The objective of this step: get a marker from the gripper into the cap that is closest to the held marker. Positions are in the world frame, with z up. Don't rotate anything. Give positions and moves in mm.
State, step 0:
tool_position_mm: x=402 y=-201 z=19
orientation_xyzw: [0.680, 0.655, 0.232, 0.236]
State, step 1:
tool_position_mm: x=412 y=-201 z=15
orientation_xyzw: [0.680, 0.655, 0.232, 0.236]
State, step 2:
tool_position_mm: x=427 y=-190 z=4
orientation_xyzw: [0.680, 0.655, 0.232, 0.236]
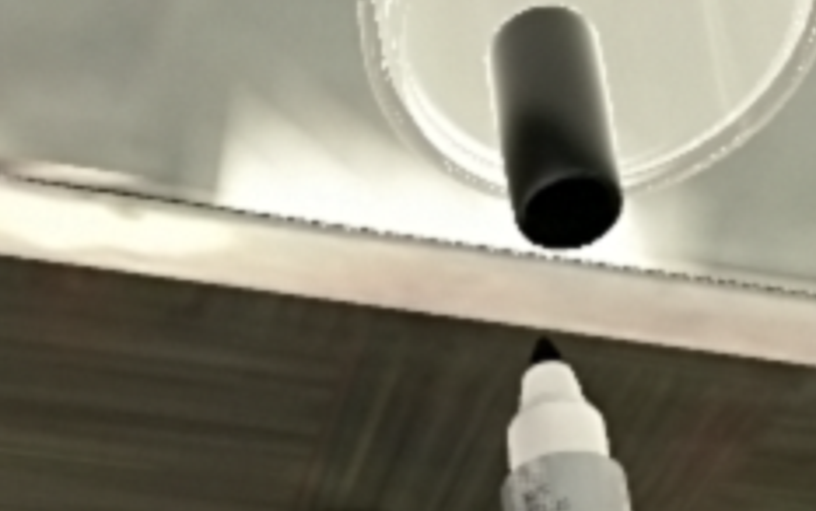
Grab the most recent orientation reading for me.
[0.680, 0.655, 0.232, 0.236]
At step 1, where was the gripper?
x=412 y=-201 z=15
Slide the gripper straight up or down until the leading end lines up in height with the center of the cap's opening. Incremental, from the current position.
x=0 y=0 z=-30
